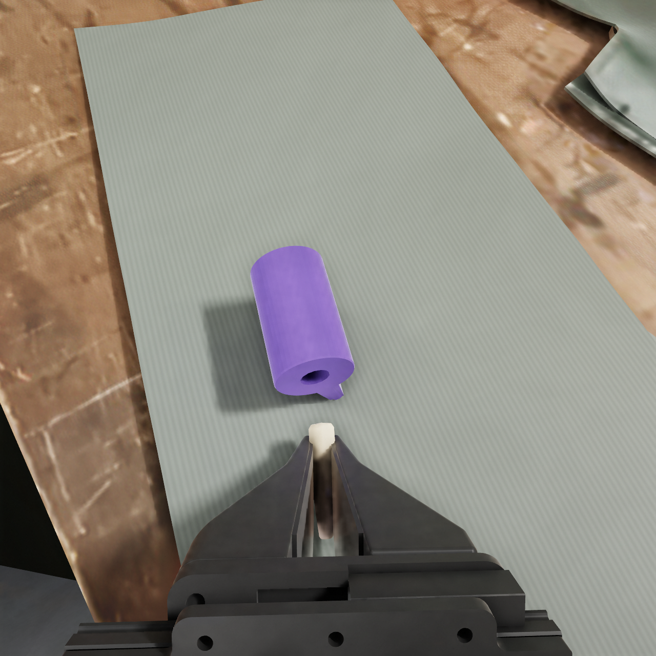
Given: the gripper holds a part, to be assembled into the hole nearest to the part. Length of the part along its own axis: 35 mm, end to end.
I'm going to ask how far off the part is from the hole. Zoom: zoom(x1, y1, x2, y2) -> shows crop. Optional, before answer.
zoom(210, 330, 420, 540)
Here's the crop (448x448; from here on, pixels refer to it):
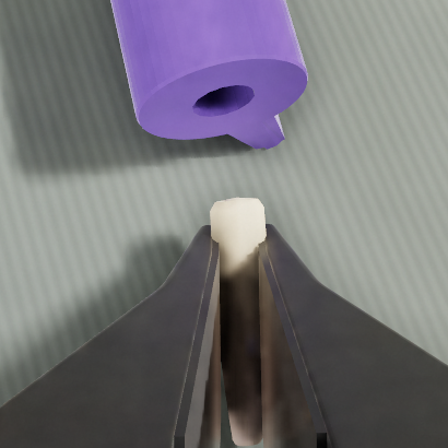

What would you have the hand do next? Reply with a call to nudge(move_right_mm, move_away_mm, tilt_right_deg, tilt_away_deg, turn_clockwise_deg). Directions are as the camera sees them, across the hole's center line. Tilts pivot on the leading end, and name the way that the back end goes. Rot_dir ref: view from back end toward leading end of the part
nudge(1.8, -5.9, 11, -16, 0)

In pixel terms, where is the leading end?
(236, 197)

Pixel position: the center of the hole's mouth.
(223, 101)

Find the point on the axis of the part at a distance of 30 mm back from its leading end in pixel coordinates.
(250, 406)

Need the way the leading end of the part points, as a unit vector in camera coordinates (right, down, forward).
[-0.07, -0.97, 0.22]

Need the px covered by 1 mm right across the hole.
6.6

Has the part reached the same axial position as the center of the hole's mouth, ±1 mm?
no

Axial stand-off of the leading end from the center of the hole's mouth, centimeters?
1.3 cm

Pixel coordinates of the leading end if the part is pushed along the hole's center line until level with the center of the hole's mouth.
(216, 118)

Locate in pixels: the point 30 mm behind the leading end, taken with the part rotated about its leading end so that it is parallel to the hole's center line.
(287, 398)

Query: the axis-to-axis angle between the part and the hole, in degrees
19 deg
